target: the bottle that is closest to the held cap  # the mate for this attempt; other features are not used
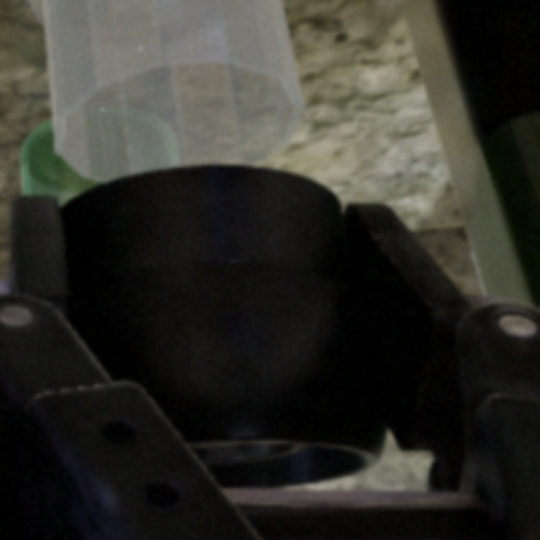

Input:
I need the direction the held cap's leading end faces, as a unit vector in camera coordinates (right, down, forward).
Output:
[-0.01, -0.91, 0.40]
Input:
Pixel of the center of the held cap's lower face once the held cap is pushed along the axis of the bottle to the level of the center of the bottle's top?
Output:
(180, 144)
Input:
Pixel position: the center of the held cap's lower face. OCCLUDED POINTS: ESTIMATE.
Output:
(192, 225)
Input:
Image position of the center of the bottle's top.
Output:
(176, 130)
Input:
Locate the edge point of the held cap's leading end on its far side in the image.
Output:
(199, 272)
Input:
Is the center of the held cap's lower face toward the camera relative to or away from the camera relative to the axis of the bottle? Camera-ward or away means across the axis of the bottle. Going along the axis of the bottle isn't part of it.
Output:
Away
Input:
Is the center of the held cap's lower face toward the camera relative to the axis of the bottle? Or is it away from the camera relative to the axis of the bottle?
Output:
Away
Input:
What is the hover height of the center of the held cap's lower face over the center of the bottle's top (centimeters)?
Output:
1.53 cm
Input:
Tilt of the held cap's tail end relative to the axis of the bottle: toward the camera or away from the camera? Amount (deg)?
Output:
Away, 4°
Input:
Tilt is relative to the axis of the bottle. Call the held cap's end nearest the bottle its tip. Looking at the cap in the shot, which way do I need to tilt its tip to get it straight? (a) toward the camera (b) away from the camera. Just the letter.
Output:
b
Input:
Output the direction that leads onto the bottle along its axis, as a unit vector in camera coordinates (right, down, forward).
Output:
[-0.05, -0.88, 0.48]
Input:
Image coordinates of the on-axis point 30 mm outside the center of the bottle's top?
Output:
(201, 297)
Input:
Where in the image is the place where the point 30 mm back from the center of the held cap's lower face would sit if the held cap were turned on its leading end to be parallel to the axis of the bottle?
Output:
(219, 404)
